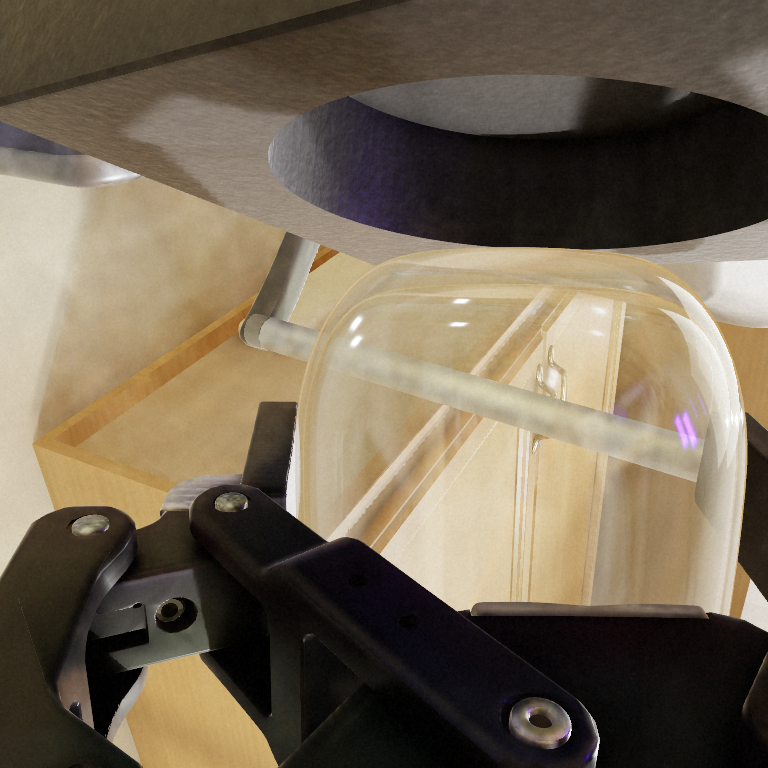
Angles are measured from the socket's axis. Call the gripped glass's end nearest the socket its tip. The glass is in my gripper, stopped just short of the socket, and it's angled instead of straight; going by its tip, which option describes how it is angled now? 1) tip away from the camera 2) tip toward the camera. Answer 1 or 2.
2
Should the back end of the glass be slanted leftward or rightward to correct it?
It should be slanted leftward.
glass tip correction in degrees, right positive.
2
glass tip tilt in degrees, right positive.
-2
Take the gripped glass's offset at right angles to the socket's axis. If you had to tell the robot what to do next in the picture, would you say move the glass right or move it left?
I'd say move it right.
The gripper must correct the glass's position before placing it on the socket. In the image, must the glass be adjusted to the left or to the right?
To the right
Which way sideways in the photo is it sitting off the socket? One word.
left
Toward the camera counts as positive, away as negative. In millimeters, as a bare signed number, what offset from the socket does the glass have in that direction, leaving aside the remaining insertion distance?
-23.1
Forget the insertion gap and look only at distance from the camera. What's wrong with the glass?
Too far from the camera.
